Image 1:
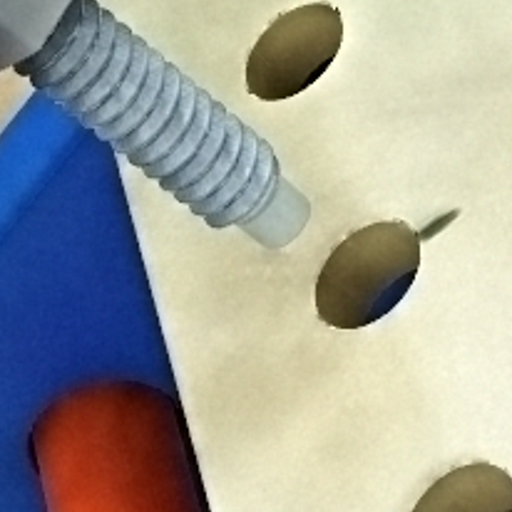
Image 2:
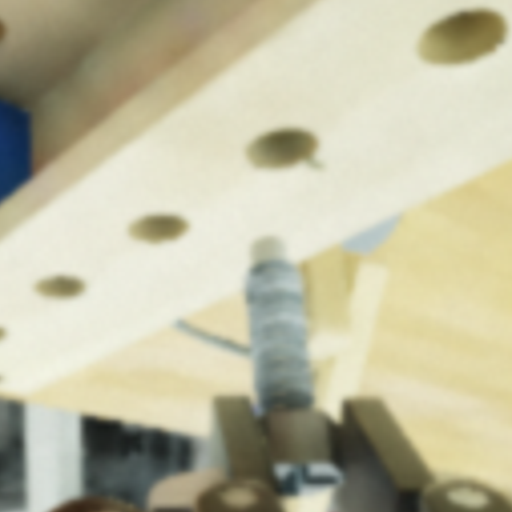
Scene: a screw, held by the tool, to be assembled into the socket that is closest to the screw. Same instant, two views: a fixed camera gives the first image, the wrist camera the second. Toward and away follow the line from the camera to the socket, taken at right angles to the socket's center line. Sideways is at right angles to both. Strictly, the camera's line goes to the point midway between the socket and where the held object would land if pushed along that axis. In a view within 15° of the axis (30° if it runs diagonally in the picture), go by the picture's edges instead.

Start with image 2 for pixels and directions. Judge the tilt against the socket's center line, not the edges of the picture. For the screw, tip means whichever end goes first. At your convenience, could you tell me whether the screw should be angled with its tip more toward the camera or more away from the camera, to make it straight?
Toward
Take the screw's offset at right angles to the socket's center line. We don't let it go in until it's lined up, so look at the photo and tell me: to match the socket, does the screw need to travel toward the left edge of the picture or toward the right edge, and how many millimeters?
Toward the right edge, 5 mm
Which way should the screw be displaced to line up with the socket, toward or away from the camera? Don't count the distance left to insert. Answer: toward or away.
toward
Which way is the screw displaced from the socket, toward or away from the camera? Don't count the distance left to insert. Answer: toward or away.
away
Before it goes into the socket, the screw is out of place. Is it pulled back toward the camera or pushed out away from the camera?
Pushed out
